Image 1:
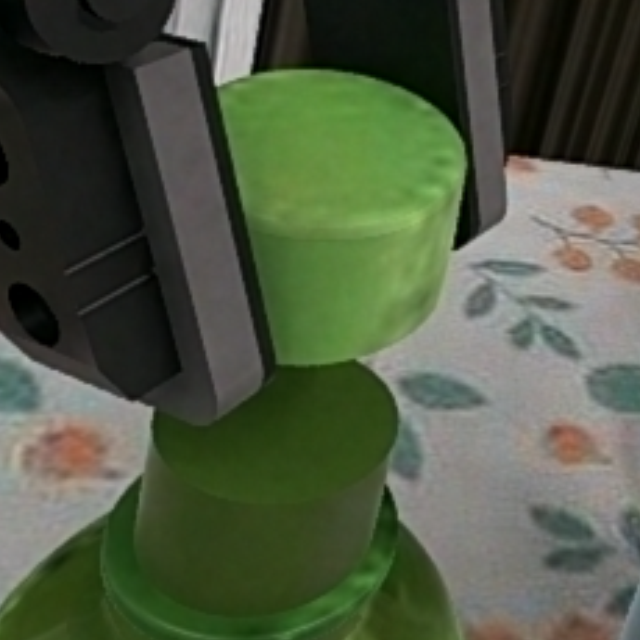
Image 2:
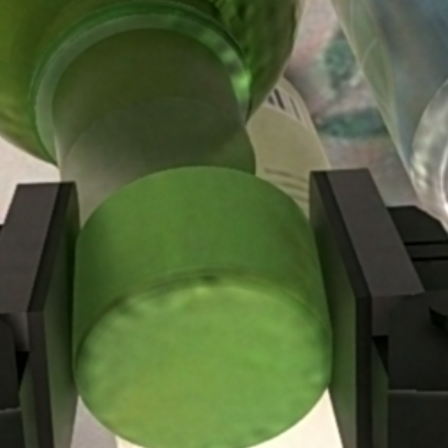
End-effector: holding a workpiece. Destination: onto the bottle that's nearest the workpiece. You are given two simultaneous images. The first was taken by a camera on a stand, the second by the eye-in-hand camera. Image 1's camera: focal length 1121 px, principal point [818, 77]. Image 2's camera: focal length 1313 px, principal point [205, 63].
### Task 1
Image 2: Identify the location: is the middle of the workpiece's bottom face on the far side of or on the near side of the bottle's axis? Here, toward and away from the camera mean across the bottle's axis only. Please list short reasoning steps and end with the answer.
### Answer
Image 2: leading end at [195, 261], bottle at [159, 178]
Image 1: leading end at [308, 269], bottle at [281, 416]
Let g be the gap along the axis, d the offset away from image 2's camera, and s the offset to the right in image 2
s ≈ 2.0 mm
In image 2 it looks 10.6 mm out along the axis: 0.62 g + 0.79 d - 0.01 s = 10.6
In image 1 it looks 15.7 mm out along the axis: 0.73 g - 0.36 d + 0.58 s = 15.7
Solving: g = 19.1 mm, d = -1.6 mm
Final answer: near side
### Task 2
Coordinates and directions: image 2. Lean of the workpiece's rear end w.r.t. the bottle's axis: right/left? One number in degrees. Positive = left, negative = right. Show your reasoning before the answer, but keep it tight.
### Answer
Leading end at [195, 261]
10 mm back along its center line: [200, 321]
If it were straight, that would be at [209, 319]
The difference has a component of 8.6 px left
At about 8.84 px/mm, that's 8.6 / 8.84 = 1.0 mm
Its rear end leans asin(1.0 / 10) = 6° that way, so its leading end points right
Final answer: 6
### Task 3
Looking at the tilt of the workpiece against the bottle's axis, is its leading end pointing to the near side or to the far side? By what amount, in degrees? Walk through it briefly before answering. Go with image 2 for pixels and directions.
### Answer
If it were straight, the workpiece would be seen about 42° from end-on
It's seen about 42° from end-on
Its rear end leans 42 - 42 = 0°
Final answer: 0°
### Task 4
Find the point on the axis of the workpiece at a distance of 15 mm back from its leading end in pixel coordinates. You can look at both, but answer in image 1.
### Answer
[322, 161]
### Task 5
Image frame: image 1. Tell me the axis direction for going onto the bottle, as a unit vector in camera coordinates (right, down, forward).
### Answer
[-0.33, 0.87, 0.37]
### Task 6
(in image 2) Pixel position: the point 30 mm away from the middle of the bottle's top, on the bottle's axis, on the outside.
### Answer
[195, 338]
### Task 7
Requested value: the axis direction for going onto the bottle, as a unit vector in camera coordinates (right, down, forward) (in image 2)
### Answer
[-0.16, -0.53, 0.83]
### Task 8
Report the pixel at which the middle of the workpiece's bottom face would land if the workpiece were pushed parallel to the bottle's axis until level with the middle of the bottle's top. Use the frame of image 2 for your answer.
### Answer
[172, 165]
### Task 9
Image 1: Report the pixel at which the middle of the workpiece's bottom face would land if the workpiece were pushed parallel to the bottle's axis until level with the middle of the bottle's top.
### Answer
[282, 401]
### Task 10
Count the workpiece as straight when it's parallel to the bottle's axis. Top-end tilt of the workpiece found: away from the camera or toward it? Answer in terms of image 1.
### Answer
The top end is tilted 5° toward the camera.
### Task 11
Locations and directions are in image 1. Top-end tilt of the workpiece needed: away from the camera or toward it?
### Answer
The top end needs tilting 5° away from the camera.
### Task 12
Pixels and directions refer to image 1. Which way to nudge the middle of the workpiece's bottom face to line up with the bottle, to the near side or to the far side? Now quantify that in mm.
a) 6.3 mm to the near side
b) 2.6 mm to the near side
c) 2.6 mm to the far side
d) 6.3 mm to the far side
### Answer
b
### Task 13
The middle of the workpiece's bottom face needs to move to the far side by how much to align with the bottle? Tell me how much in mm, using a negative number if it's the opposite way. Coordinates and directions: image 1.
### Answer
-2.6
